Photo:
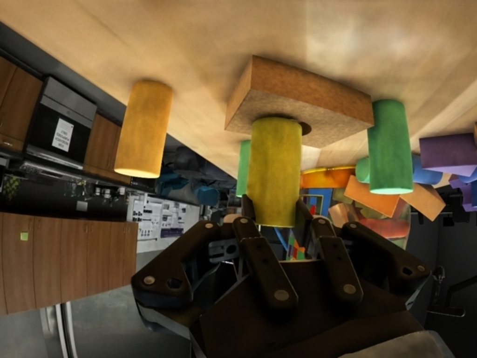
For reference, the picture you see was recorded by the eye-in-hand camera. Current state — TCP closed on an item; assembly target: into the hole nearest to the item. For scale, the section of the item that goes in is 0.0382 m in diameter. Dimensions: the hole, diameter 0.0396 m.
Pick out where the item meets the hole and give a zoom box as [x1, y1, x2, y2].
[210, 60, 390, 240]
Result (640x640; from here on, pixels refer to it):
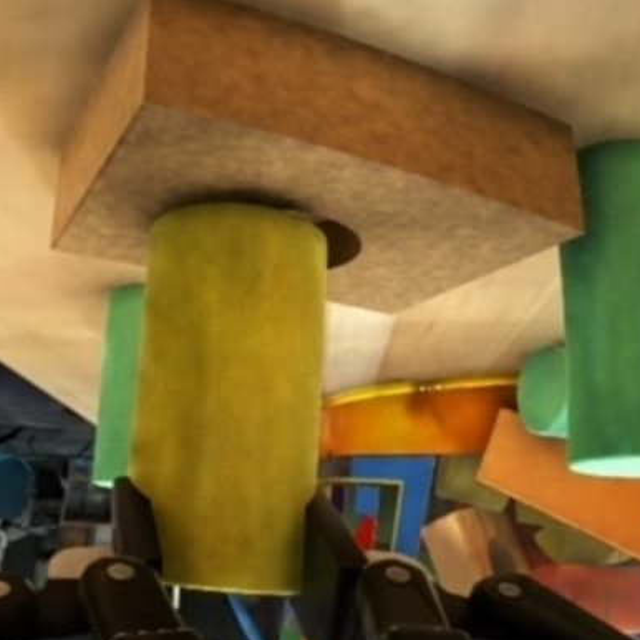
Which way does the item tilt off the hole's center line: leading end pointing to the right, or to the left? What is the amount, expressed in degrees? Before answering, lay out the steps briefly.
Leading end at [238, 235]
50 mm back along its center line: [222, 468]
If it were straight, that would be at [226, 468]
The difference has a component of 4.6 px to the left
At about 4.92 px/mm, that's 4.6 / 4.92 = 0.9 mm
Its rear end leans asin(0.9 / 50) = 1° that way, so its leading end points to the right
Final answer: right, 1 deg
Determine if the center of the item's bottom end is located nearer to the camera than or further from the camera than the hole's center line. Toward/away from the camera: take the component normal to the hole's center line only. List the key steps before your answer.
Leading end at [238, 235], hole at [275, 244]
Gap along the axis ≈ 2.4 mm
Pushed straight in, it lands at [239, 225]
Its miss has a component of 17.6 px nearer to the camera
Scale that way ≈ 1.7 px/mm
Offset = 17.6 / 1.7 = 10.4 mm
Final answer: nearer
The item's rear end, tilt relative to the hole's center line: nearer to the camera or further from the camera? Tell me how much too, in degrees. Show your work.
If it were straight, the item would be seen about 68° from end-on
It's seen about 69° from end-on
Its rear end leans 69 - 68 = 1° further from the camera, so its leading end points nearer to the camera
Final answer: further, 1 deg
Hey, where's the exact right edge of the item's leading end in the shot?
[327, 241]
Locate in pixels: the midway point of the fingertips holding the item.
[212, 518]
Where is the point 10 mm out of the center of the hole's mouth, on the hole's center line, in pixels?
[274, 286]
